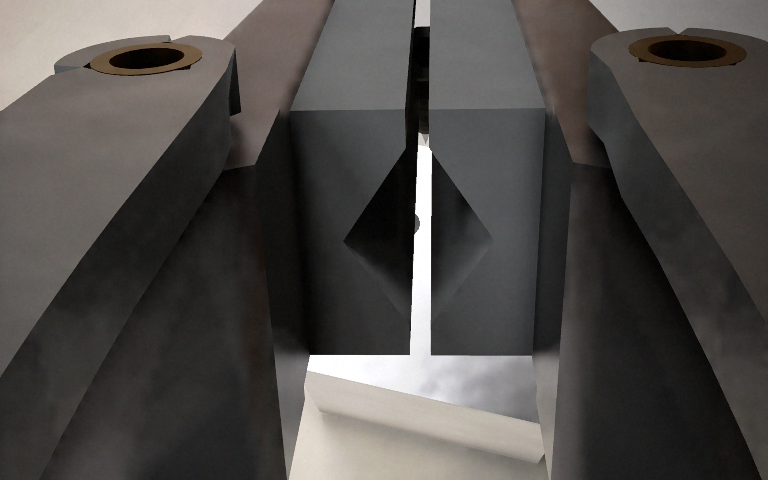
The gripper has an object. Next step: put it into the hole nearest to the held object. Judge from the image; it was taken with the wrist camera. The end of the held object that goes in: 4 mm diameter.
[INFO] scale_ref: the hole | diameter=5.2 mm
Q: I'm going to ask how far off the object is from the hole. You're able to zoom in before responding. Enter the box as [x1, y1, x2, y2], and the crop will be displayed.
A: [190, 0, 530, 340]
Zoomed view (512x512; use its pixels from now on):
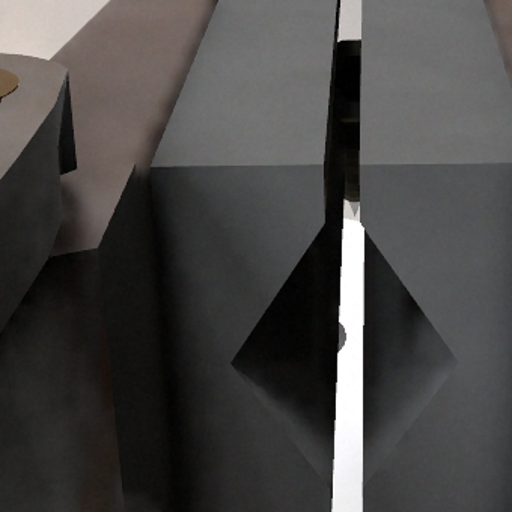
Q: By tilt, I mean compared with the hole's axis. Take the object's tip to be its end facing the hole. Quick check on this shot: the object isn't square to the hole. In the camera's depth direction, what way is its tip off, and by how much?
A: Away from the camera, 3°
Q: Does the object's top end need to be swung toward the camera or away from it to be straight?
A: The top end needs to be swung away from the camera.
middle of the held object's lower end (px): (355, 217)
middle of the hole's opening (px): (324, 336)
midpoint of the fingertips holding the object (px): (354, 38)
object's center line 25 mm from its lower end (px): (352, 91)
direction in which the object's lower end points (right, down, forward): [0.05, 0.32, 0.95]
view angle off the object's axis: 24 deg
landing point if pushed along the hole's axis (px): (357, 333)
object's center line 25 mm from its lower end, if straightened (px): (352, 75)
